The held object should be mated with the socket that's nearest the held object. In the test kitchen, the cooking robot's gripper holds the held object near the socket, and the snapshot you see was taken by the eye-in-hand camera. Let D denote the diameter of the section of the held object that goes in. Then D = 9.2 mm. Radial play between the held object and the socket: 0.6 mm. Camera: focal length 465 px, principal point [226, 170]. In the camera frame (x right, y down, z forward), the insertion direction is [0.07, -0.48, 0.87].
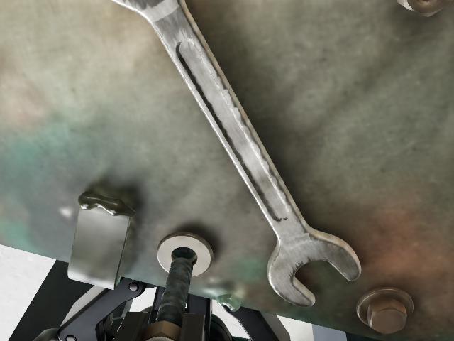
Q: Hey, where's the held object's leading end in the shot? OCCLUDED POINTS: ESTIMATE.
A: [182, 265]
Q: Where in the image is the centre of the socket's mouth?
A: [184, 257]
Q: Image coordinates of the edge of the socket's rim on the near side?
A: [186, 246]
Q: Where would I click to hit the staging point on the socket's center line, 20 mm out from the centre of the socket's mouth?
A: [176, 291]
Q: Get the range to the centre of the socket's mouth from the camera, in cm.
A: 19.9 cm
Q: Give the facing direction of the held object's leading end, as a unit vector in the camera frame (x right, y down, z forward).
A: [0.05, -0.40, 0.91]
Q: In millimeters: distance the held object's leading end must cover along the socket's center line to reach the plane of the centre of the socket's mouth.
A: 8 mm
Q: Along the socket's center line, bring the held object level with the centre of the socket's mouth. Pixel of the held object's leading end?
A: [184, 253]
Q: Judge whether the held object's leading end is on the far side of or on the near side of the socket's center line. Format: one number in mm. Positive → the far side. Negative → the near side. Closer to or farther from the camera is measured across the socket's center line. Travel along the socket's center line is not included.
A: -2
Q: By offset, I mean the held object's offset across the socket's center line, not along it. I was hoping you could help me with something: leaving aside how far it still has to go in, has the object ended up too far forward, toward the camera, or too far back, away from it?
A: forward
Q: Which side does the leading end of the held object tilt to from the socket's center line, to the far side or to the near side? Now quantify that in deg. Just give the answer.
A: far side, 5°
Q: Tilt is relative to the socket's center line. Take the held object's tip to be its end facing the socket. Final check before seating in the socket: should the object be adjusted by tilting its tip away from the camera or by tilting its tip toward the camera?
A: It should be adjusted by tilting its tip 5° toward the camera.
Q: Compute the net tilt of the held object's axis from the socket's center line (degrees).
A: 5°
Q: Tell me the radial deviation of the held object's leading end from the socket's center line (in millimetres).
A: 2 mm
